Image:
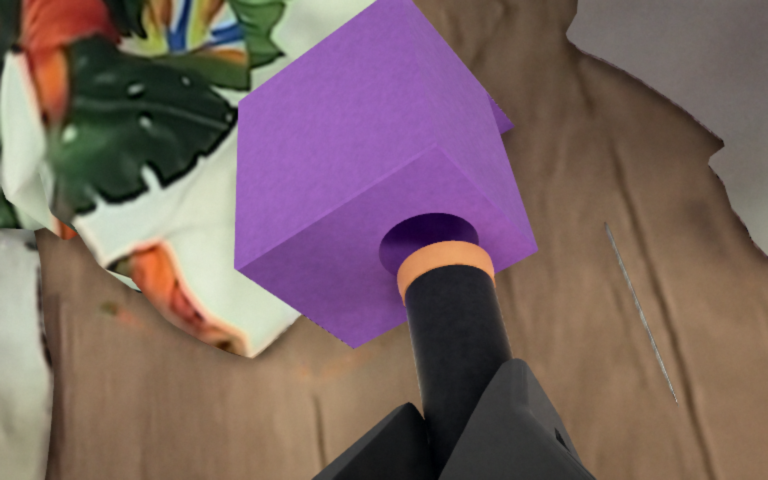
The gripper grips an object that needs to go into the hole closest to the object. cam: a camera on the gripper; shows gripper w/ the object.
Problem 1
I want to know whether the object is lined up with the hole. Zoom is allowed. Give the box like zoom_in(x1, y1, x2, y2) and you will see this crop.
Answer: zoom_in(250, 120, 550, 420)
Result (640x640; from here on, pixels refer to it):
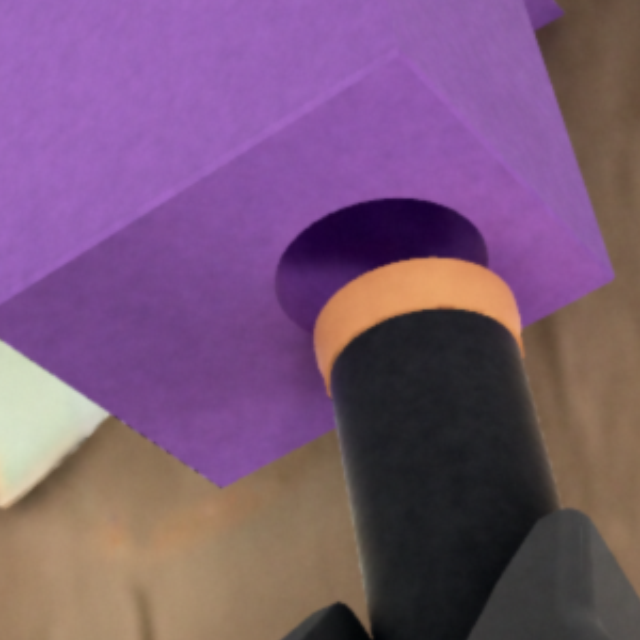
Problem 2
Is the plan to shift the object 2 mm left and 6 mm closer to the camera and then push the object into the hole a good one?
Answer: Yes. It's already straight, so go ahead.
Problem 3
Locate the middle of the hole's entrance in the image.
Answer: (381, 274)
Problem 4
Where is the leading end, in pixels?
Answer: (414, 322)
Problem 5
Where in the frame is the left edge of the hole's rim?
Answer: (276, 296)
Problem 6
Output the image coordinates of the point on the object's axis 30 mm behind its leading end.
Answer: (476, 605)
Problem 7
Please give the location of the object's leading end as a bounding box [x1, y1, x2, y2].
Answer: [313, 253, 514, 386]
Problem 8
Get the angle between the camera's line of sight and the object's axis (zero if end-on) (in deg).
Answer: 51°
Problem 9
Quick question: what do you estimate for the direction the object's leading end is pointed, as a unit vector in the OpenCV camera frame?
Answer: [-0.12, -0.73, 0.67]
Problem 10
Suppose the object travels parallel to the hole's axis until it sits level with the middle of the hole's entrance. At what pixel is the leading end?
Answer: (411, 308)
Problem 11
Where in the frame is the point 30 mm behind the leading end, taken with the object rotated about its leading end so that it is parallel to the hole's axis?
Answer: (474, 603)
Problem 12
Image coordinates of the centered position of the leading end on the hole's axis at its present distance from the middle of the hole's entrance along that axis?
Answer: (384, 288)
